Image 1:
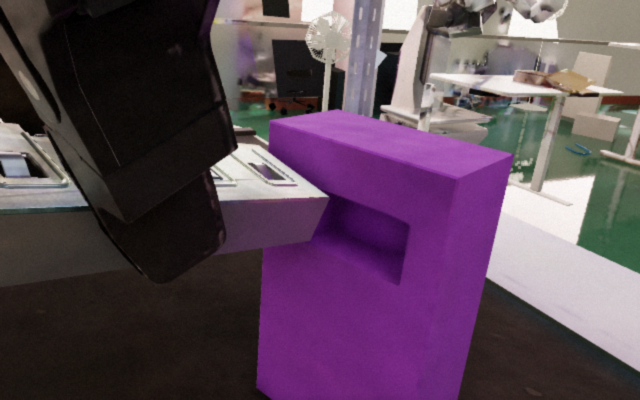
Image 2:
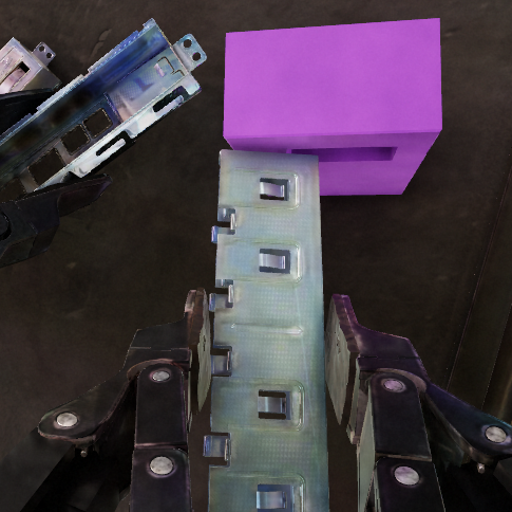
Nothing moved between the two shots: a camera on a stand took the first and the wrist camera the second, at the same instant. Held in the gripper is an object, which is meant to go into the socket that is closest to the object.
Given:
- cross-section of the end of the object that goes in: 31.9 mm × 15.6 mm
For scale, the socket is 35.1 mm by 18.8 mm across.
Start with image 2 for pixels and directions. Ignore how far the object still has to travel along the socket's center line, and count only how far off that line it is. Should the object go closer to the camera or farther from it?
Farther

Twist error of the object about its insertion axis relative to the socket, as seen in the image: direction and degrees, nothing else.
clockwise 14°

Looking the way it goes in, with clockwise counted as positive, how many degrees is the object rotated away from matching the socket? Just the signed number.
+14

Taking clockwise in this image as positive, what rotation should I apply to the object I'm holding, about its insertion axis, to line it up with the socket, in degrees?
-14°

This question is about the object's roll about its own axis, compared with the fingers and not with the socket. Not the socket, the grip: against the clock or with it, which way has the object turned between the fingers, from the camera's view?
with

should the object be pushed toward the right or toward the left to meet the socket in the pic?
toward the right

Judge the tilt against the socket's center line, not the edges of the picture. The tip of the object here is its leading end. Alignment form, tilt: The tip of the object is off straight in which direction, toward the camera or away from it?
The tip is off straight by 12° away from the camera.

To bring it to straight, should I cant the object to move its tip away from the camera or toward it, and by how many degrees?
Tip toward the camera, 12°

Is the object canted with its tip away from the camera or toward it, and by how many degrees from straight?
Tip away from the camera, 12°
